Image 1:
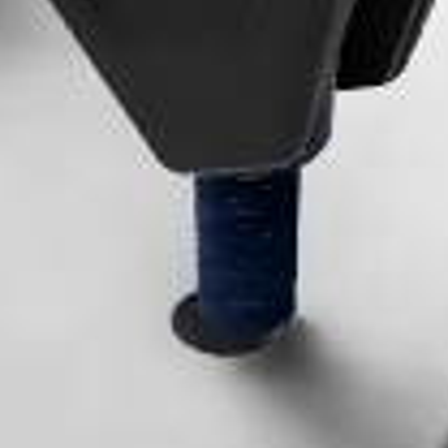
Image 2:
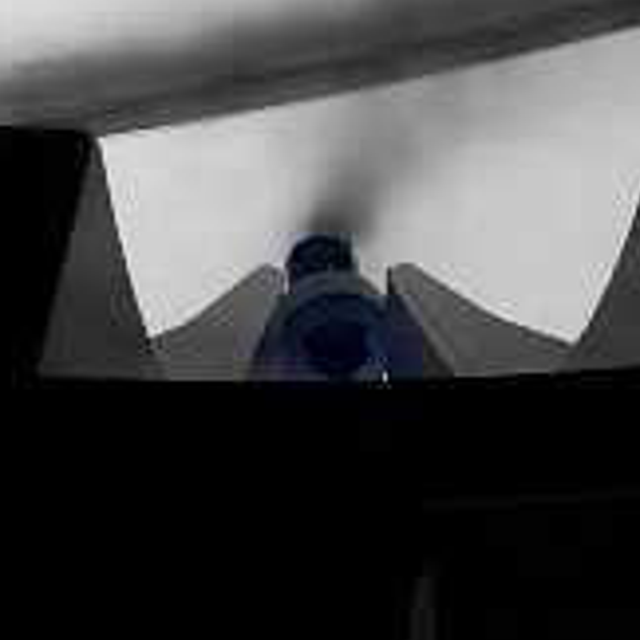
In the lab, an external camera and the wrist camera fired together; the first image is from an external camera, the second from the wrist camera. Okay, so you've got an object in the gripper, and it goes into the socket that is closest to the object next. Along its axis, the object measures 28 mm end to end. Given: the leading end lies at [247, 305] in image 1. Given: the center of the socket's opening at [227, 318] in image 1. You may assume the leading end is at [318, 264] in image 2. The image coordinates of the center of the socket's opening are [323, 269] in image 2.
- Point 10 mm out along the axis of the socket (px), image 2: [327, 299]
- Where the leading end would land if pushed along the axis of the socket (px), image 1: [247, 321]
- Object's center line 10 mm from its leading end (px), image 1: [247, 220]
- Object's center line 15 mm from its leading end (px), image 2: [327, 305]
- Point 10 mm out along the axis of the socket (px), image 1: [225, 232]

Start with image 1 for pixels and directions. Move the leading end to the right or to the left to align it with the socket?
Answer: Left

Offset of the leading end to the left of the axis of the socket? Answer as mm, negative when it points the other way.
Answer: -1.7
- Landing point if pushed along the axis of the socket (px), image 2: [317, 259]

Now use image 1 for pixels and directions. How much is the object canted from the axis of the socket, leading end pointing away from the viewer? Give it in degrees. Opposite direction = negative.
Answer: 2

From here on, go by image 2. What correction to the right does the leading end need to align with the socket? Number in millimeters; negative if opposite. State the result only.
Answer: 0.5
